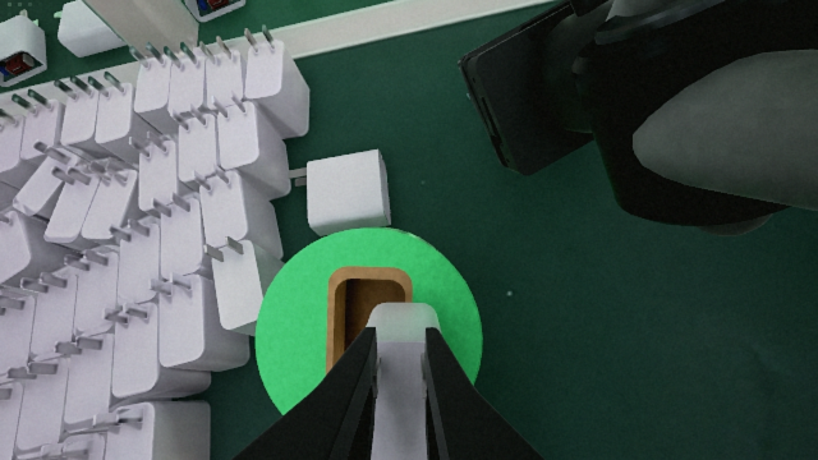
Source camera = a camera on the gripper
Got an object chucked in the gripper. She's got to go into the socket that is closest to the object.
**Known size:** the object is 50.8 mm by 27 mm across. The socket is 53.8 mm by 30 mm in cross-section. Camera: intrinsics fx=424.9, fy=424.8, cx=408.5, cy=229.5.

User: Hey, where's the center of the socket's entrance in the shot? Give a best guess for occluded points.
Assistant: (368,342)
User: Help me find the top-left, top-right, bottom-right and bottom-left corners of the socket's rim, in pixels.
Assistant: (335,277), (405,280), (402,406), (331,403)
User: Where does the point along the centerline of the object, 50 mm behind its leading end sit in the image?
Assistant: (400,427)
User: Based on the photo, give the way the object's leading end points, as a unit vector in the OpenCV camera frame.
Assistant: [0.00, -0.04, 1.00]
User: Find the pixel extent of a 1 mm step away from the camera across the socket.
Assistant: 2.3
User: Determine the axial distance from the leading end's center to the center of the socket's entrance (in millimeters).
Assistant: 8.7 mm
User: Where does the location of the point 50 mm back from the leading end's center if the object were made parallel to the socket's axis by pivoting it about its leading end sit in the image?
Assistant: (401,422)
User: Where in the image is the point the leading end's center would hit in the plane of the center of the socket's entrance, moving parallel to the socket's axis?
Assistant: (403,357)
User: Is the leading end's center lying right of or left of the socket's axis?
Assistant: right
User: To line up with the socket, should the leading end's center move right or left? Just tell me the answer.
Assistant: left
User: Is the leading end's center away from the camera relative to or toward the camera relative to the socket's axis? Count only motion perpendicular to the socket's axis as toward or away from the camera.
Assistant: away
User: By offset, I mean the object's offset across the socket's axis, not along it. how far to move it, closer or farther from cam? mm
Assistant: closer, 4.0 mm
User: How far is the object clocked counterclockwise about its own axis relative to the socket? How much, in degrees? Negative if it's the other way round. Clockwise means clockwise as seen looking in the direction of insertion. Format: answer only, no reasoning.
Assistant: 1
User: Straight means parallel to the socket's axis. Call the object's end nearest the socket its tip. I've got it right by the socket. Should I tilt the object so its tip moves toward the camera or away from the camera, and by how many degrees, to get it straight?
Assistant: Tip away from the camera, 2°
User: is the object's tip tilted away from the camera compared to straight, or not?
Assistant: no
